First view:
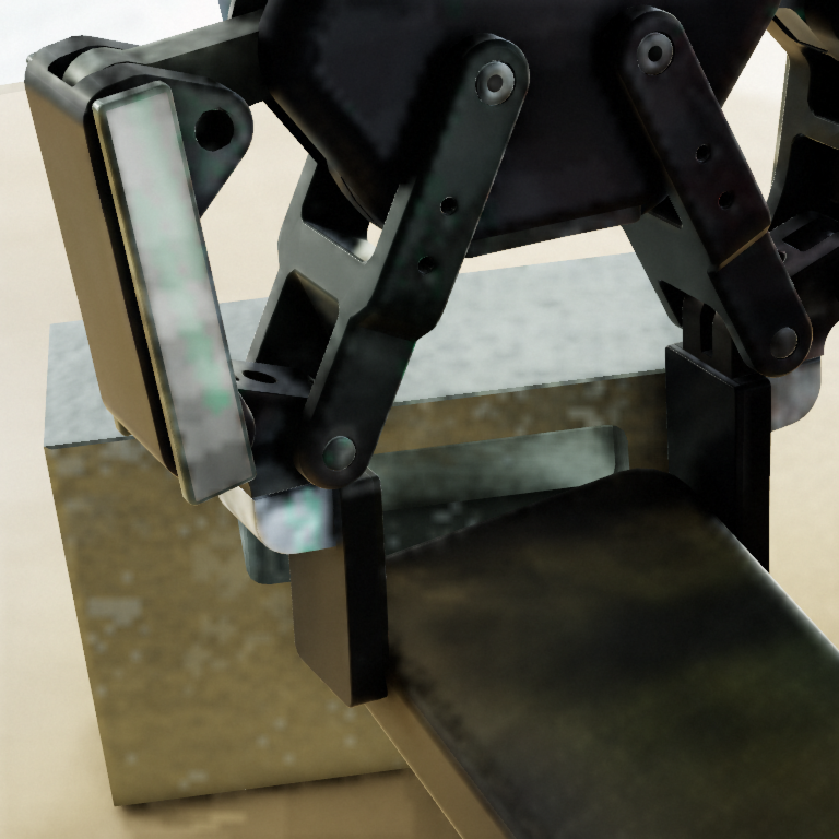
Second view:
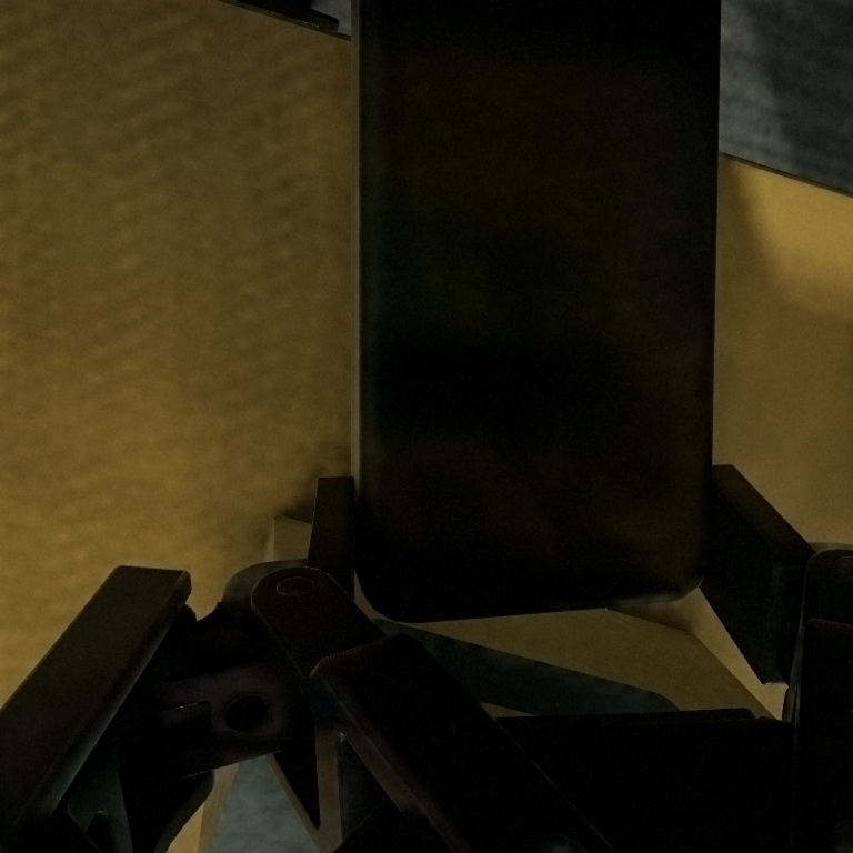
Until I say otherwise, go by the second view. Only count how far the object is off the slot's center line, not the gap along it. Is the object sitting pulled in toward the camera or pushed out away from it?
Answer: Pulled in toward the camera, 2.8 mm.

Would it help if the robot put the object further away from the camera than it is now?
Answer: Yes

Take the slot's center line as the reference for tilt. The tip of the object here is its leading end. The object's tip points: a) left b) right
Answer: b

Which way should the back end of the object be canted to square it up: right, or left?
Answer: It should be canted right.

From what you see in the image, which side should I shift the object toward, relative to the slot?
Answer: The right

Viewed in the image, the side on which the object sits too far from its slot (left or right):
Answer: Left
